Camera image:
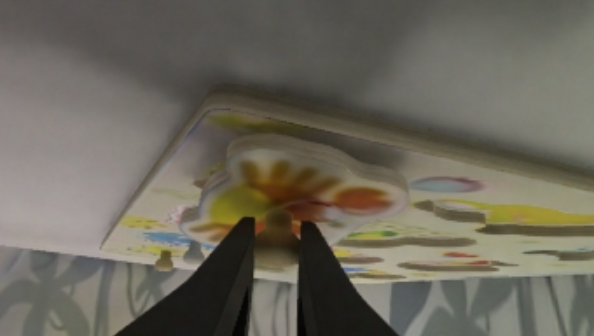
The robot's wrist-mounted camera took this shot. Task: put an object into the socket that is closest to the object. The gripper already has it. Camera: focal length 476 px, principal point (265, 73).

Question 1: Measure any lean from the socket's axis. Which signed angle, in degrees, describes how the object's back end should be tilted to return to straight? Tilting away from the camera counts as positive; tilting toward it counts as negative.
+13°
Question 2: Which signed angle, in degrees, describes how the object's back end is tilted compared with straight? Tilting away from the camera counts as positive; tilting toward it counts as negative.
-13°
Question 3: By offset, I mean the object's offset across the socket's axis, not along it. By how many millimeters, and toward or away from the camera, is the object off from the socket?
13.6 mm toward the camera.
